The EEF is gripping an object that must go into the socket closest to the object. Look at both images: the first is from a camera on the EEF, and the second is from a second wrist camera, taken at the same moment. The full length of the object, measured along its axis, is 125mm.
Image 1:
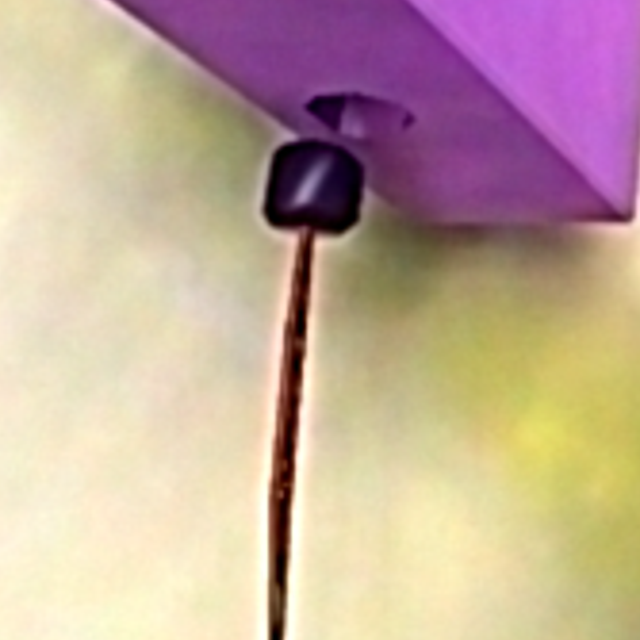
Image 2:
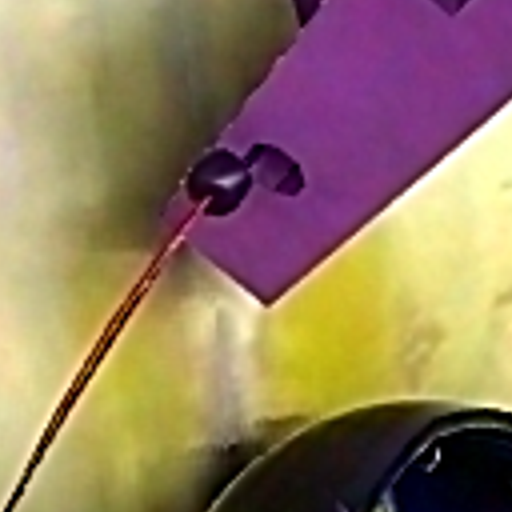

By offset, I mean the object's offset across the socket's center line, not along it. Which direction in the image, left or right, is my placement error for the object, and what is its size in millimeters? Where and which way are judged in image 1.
Left, 2.7 mm
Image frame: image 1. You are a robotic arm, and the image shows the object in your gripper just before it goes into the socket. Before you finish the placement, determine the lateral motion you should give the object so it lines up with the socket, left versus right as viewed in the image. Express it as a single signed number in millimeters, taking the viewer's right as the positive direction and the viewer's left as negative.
+2.7 mm
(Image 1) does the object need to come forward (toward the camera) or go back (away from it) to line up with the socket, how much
forward, 3.4 mm
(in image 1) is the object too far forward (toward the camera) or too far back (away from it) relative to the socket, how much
too far back, 3.4 mm
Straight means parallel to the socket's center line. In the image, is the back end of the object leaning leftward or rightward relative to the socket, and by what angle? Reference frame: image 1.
Rightward, 3°
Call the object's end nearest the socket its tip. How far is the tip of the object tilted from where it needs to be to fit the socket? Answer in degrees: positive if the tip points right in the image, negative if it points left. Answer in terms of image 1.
-3°
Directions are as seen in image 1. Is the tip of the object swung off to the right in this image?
No.
